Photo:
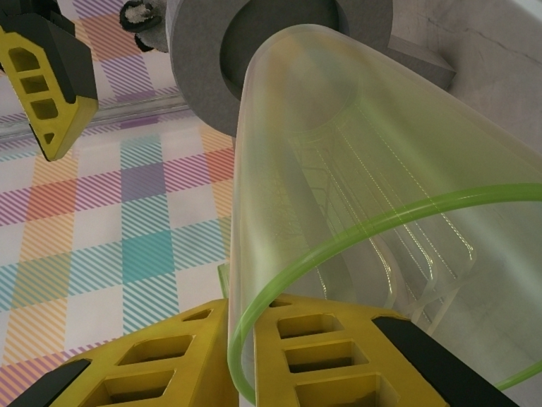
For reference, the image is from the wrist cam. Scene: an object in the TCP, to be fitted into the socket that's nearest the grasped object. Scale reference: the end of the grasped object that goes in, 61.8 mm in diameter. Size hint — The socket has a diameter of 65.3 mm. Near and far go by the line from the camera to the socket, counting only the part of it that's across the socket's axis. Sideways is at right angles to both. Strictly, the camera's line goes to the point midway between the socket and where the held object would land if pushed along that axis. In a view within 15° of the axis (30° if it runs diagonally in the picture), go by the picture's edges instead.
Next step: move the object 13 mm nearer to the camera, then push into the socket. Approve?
No. Swing the object's tail end 14° further from the camera, pivoting on its leading end. Then make that move, and guide it straight in.
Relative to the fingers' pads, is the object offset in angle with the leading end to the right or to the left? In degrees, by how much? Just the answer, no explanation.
Left, 1°
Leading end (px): [302, 86]
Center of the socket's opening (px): [286, 56]
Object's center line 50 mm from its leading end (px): [326, 135]
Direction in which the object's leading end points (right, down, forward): [-0.13, -0.64, 0.76]
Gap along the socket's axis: 9 mm
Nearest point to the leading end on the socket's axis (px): [291, 66]
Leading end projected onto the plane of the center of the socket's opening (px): [296, 75]
